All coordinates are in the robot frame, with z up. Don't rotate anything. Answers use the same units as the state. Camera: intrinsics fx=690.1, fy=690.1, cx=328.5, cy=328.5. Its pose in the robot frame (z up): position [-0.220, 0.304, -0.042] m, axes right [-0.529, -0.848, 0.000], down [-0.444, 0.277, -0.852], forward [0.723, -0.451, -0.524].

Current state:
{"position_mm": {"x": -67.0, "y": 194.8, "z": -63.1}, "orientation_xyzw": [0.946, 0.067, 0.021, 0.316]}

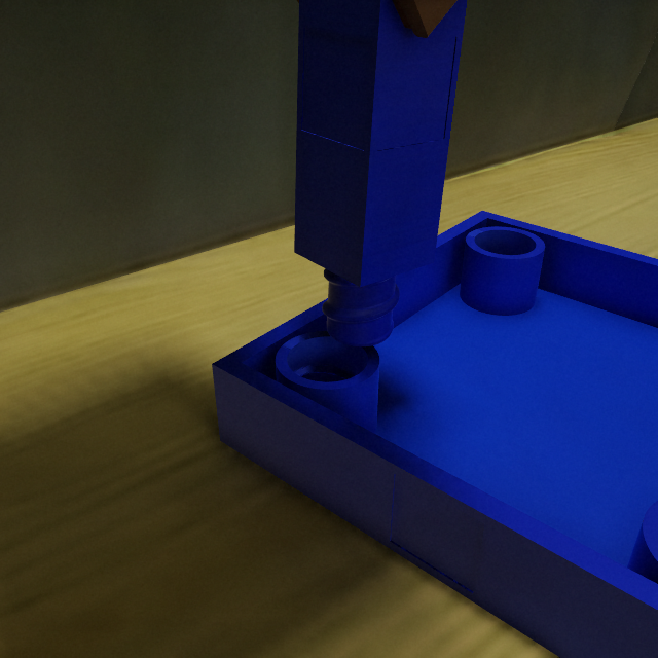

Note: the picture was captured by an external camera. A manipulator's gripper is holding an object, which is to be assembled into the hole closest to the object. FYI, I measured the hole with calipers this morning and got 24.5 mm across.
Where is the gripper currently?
{"x": -67.0, "y": 194.8, "z": -63.1}
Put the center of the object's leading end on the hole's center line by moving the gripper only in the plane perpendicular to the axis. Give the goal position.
{"x": -70.9, "y": 208.8, "z": -63.1}
